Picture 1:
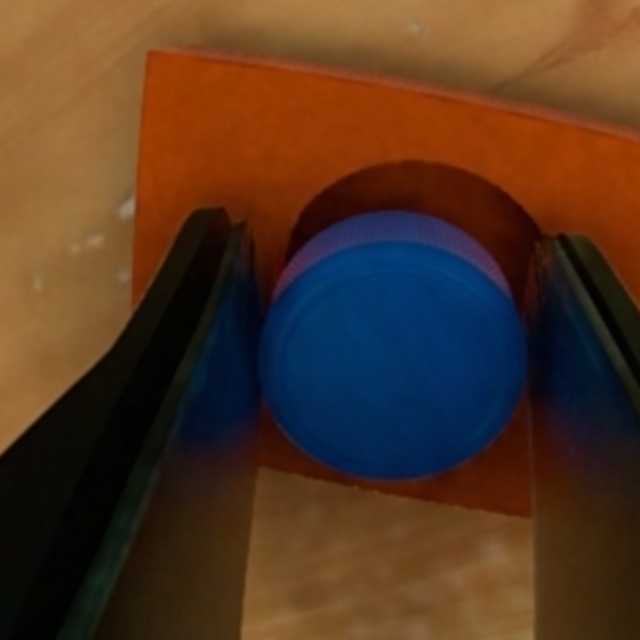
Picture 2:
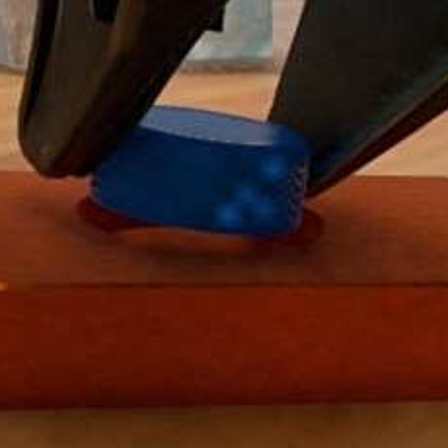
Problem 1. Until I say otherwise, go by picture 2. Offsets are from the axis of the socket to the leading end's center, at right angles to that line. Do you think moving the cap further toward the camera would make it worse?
Yes

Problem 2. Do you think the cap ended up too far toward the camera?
Yes

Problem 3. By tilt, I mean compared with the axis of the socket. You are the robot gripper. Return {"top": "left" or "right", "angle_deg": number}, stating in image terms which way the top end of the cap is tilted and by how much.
{"top": "right", "angle_deg": 4}

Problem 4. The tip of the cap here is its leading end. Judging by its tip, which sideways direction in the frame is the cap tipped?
Left

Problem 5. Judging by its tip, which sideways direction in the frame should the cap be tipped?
Right

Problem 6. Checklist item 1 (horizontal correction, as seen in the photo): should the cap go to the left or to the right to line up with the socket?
Right

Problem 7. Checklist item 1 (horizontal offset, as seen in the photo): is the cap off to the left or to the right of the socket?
Left

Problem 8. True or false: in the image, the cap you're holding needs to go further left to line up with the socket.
False

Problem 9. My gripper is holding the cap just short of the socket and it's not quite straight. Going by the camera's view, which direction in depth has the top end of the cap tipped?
Away from the camera

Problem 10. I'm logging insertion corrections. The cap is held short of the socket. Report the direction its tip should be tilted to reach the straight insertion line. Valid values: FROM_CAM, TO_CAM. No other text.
FROM_CAM
